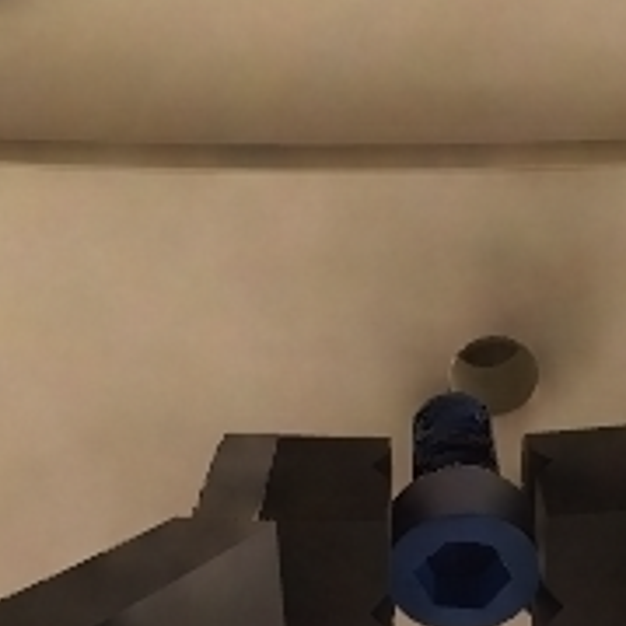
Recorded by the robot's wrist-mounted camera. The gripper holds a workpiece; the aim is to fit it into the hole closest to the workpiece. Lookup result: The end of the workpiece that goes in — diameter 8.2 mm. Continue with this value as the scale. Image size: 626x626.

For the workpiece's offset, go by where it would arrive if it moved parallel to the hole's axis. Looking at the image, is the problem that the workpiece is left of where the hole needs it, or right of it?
It's left of it.
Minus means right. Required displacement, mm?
-5 mm
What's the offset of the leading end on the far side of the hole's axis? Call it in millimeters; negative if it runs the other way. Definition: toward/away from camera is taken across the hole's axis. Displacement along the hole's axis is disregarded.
4
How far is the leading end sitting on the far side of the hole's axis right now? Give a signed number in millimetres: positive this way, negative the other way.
4
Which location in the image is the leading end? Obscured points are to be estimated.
[451, 424]
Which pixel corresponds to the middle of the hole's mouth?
[493, 377]
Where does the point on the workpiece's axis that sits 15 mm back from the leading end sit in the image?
[456, 496]
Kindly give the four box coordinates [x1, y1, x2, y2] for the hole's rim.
[450, 337, 536, 415]
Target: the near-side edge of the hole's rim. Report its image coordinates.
[489, 338]
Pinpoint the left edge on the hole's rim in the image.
[450, 382]
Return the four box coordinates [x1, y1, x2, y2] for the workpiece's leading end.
[412, 390, 491, 458]
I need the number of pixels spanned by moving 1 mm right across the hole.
9.6
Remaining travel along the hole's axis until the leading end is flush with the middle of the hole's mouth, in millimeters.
2 mm
